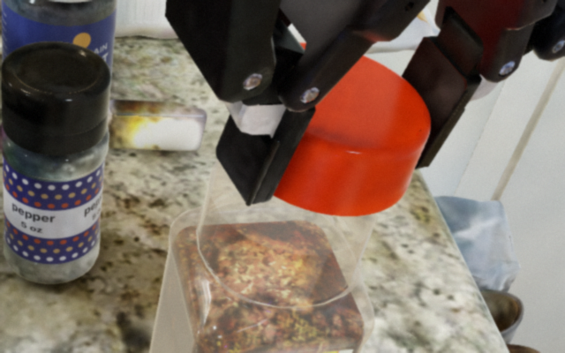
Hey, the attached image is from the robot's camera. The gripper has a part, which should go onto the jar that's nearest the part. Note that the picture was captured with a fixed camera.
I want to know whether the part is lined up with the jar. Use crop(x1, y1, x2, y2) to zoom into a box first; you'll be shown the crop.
crop(120, 23, 450, 353)
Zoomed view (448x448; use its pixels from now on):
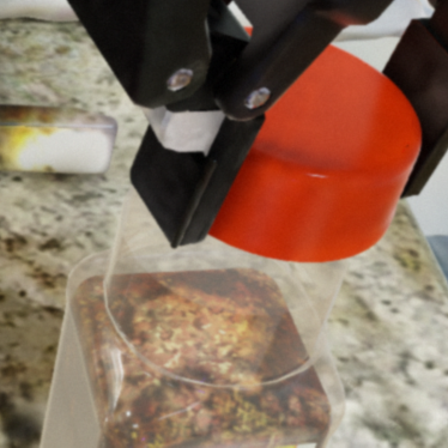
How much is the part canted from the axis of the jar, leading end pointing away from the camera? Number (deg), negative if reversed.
-2
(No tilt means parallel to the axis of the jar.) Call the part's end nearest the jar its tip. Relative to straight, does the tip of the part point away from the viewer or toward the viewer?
toward
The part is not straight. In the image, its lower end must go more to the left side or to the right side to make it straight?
right
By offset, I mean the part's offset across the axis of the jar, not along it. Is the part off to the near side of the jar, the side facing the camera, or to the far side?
far
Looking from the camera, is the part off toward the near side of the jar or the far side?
Far side
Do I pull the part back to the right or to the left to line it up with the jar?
left
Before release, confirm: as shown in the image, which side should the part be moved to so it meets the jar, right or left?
Left
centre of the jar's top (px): [236, 230]
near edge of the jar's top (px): [212, 308]
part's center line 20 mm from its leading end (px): [295, 101]
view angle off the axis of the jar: 50°
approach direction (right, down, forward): [-0.20, 0.75, 0.63]
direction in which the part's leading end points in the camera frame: [-0.25, 0.75, 0.61]
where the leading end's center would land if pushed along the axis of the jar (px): [261, 202]
